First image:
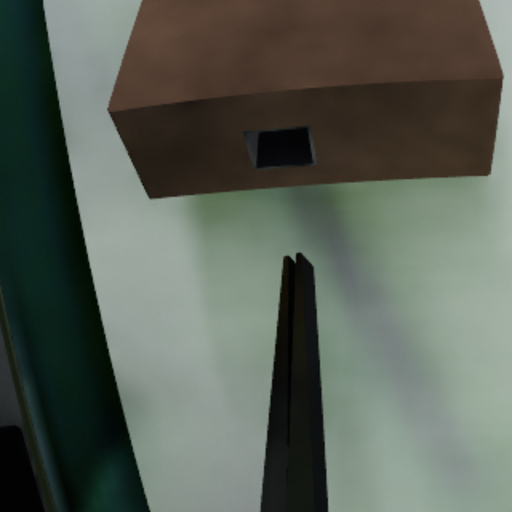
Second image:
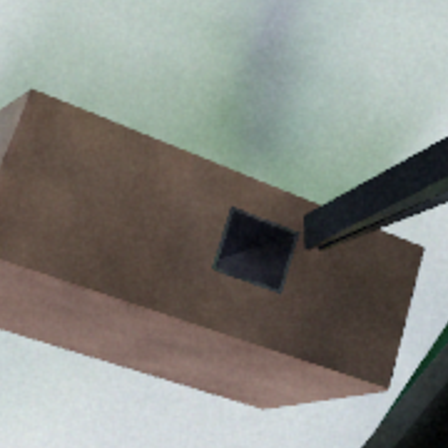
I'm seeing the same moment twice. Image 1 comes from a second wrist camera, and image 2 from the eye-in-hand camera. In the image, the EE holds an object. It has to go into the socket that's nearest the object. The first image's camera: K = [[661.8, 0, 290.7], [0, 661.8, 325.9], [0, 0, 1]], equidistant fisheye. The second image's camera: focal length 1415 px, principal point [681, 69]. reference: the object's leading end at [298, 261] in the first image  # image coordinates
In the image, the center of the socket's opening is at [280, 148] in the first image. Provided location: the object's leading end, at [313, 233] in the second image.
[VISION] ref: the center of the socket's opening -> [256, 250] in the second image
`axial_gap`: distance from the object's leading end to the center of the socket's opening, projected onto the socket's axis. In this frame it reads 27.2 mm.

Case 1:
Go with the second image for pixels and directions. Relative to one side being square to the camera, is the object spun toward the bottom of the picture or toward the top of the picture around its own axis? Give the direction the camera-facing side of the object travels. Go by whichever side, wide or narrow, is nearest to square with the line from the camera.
up
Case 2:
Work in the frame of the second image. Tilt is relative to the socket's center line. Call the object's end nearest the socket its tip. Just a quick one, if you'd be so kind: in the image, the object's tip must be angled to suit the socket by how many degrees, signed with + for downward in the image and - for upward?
-4°
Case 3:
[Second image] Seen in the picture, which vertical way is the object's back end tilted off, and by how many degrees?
Up, 4°
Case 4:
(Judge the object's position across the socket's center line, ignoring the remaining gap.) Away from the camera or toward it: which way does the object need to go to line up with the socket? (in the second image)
away
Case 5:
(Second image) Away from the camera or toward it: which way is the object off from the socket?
toward
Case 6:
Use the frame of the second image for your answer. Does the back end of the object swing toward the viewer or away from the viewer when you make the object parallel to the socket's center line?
toward
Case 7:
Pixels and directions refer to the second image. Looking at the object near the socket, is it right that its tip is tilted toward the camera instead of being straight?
Yes
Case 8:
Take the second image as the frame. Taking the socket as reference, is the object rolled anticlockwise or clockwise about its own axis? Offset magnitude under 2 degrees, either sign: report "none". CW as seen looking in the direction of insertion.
anticlockwise
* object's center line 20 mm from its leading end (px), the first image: [296, 389]
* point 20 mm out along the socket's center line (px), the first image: [277, 237]
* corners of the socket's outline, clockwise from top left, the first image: [246, 133], [307, 127], [313, 163], [256, 168]
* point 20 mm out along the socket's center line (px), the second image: [319, 229]
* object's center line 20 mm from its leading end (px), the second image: [394, 196]
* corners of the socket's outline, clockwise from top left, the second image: [234, 210], [295, 234], [278, 289], [215, 267]
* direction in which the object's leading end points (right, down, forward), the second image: [-0.68, 0.31, 0.66]
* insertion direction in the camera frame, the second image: [-0.66, 0.24, 0.71]
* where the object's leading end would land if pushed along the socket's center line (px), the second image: [226, 261]
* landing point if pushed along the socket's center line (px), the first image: [301, 133]
